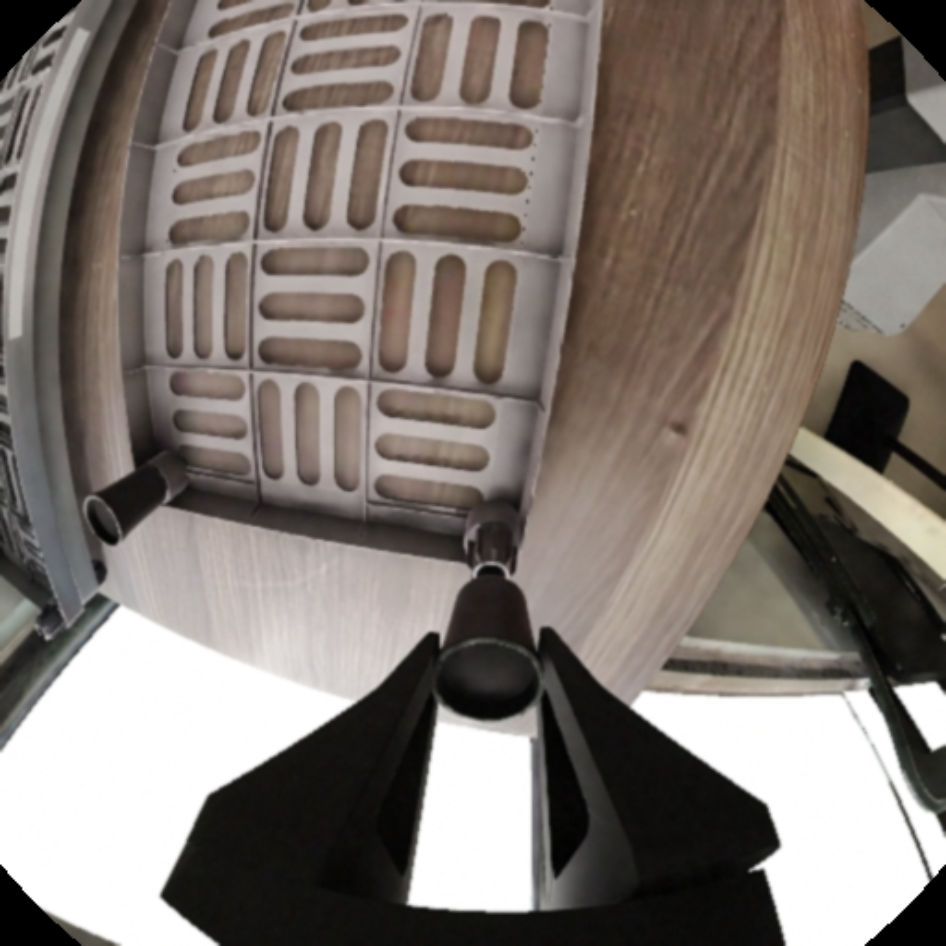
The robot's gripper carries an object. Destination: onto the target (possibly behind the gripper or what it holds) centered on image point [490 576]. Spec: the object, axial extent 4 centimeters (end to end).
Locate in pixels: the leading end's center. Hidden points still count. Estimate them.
(490, 604)
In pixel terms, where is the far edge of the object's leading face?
(489, 633)
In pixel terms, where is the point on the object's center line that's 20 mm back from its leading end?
(489, 639)
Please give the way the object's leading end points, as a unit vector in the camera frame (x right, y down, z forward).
[0.06, -0.20, 0.98]
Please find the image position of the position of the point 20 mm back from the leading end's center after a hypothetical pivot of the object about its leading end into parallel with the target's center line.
(489, 650)
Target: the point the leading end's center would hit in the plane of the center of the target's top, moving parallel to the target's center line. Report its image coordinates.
(492, 559)
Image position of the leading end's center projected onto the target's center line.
(488, 622)
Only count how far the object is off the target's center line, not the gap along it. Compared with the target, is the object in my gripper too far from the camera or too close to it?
It's too close to the camera.
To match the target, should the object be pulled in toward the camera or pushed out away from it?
Pushed out
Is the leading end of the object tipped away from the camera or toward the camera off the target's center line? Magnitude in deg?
away, 13°
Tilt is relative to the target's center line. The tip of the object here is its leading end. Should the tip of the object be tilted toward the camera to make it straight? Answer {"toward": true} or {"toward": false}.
{"toward": true}
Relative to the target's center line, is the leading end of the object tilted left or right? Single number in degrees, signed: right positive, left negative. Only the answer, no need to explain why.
0
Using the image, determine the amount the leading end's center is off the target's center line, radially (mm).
8 mm
